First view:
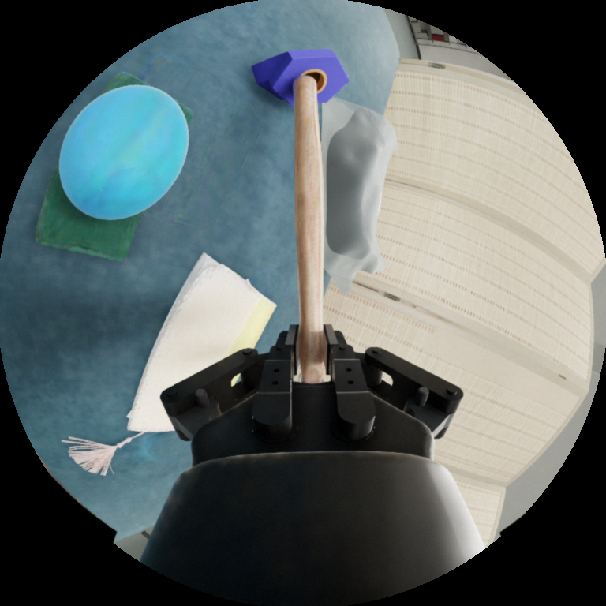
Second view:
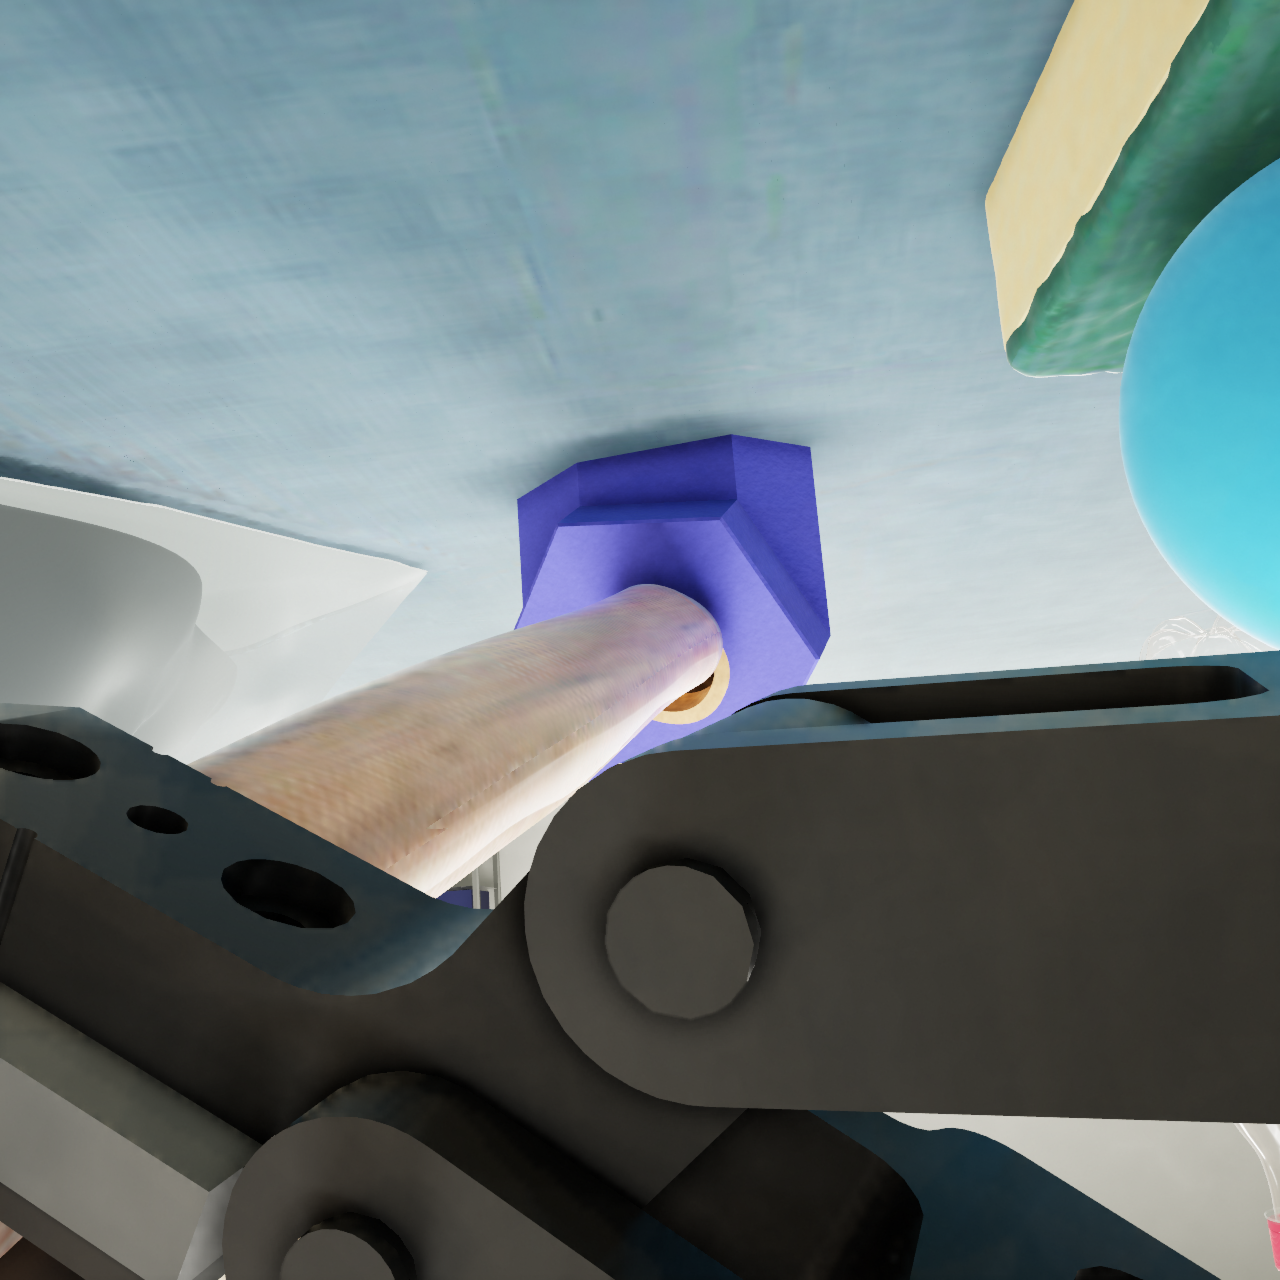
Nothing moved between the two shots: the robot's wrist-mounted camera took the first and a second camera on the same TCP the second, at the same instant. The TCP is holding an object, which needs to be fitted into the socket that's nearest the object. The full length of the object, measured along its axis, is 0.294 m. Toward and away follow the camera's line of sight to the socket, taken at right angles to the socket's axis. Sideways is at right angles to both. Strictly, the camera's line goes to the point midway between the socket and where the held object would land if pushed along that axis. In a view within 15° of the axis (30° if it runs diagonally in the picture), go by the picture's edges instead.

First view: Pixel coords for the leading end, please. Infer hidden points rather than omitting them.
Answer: (304, 84)

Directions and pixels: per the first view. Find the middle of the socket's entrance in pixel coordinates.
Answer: (312, 82)

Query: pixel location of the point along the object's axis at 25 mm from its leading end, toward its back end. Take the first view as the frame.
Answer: (305, 100)

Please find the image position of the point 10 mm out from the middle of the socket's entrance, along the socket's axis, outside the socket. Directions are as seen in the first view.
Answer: (315, 88)

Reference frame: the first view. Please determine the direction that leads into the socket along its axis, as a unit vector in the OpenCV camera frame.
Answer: [-0.26, -0.96, -0.12]

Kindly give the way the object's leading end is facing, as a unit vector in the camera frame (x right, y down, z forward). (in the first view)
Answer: [-0.02, -0.99, -0.14]

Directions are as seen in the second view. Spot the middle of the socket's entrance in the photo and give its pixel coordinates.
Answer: (653, 660)

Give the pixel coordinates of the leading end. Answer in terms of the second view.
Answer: (664, 635)

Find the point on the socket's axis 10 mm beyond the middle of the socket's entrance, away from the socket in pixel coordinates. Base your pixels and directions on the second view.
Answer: (641, 676)

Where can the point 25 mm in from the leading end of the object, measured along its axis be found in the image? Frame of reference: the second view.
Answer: (640, 649)

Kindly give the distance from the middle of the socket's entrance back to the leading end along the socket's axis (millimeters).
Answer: 2.3

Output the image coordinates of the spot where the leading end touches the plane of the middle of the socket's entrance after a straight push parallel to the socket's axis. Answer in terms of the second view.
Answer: (666, 632)

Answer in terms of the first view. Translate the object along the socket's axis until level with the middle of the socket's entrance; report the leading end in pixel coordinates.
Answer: (304, 83)

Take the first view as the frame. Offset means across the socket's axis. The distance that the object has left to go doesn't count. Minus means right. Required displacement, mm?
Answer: -7.2 mm

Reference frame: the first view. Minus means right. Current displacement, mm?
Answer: 7.2 mm

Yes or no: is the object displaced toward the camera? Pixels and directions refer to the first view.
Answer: Yes

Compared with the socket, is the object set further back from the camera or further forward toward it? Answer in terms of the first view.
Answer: Further forward

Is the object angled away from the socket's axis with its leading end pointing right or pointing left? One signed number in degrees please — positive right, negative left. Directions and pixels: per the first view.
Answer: 14
